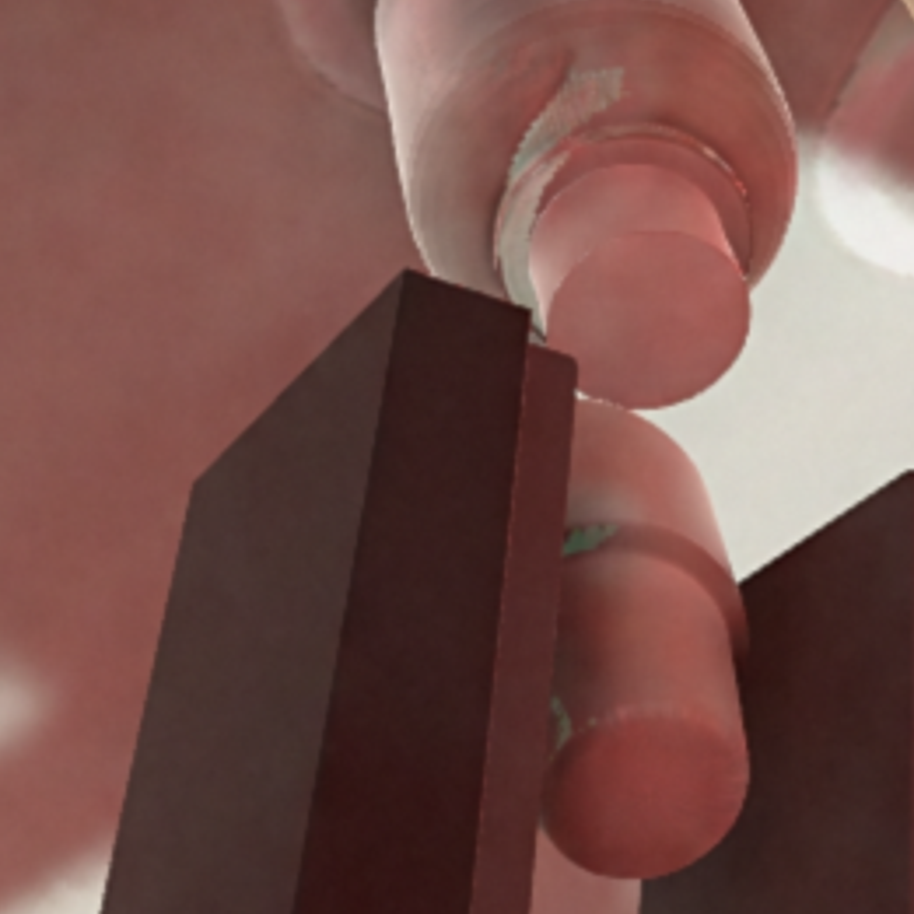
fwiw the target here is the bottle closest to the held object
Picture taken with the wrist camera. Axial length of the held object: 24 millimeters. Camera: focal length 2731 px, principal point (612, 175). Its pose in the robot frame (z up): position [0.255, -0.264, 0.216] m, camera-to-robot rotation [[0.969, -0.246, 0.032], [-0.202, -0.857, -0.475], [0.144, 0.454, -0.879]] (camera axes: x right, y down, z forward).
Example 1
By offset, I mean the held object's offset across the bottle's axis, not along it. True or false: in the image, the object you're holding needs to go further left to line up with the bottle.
False

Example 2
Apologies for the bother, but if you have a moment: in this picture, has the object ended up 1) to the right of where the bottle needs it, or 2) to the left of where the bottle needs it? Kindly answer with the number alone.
2

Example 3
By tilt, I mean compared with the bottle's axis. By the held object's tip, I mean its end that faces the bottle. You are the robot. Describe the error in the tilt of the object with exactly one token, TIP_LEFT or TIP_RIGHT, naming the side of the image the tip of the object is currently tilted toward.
TIP_LEFT

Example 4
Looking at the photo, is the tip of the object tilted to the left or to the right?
To the left.

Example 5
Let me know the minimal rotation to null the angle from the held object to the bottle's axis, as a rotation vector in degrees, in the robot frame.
[4, -6, 0]

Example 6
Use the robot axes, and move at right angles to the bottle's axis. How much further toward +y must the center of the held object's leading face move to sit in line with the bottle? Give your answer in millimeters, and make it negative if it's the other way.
-9

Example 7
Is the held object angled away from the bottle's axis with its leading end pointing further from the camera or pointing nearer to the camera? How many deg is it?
Further, 4 deg

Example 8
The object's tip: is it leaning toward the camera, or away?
away

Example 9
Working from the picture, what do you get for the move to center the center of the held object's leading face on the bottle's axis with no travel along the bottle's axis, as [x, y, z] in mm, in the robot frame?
[10.2, -9.2, 0.0]

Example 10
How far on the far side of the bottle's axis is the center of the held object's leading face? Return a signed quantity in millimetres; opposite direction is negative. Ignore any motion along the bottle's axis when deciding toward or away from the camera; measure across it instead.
-9

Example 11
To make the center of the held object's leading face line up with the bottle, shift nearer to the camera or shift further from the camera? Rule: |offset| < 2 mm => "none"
Further

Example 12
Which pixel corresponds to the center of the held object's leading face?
(539, 551)

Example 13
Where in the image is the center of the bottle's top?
(649, 323)

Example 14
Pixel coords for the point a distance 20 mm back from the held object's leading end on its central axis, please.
(627, 751)

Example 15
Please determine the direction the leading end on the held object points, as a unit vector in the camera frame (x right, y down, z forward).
[-0.24, -0.37, 0.90]

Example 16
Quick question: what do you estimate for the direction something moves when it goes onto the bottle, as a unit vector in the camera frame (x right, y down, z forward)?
[-0.14, -0.45, 0.88]

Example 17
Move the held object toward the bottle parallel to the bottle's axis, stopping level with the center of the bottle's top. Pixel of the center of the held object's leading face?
(476, 246)

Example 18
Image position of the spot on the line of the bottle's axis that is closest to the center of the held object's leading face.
(745, 633)

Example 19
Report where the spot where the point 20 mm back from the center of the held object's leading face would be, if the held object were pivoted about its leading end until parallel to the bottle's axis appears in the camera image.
(588, 784)
